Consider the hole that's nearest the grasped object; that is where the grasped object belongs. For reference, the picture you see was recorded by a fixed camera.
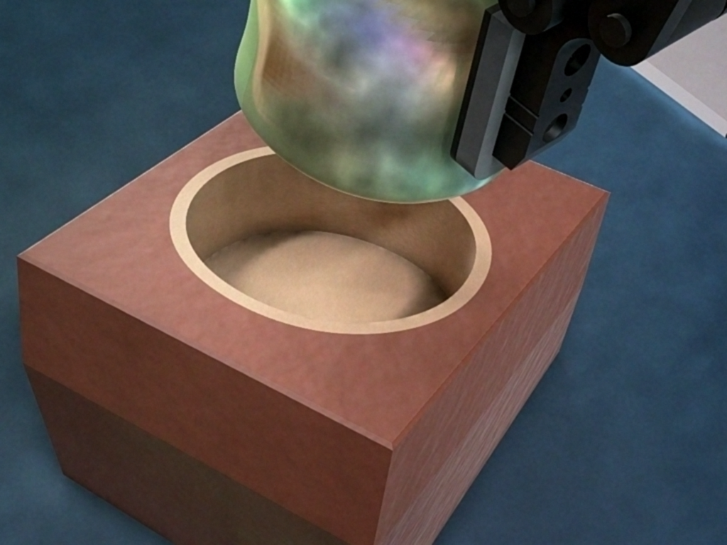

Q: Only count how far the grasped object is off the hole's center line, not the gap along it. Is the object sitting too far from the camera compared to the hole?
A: Yes
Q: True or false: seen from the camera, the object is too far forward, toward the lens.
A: False
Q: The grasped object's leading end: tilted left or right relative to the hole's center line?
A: left
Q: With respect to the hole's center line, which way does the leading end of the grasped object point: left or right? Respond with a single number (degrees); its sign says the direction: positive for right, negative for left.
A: -5
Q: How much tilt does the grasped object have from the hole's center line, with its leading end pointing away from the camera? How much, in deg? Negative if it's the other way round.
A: 8
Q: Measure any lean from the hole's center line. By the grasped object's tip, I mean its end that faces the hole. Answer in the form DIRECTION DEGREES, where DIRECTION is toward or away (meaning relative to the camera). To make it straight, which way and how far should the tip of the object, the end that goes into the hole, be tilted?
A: toward 8
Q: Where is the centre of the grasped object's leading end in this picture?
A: [377, 111]
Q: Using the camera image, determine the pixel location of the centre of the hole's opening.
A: [332, 229]
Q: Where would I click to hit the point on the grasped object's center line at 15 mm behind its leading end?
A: [392, 54]
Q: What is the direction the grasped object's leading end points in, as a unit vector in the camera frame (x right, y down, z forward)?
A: [-0.19, 0.69, 0.70]
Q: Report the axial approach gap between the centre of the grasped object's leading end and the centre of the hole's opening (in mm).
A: 28.8 mm
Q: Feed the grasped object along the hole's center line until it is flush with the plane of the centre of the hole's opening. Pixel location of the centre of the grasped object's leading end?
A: [360, 220]
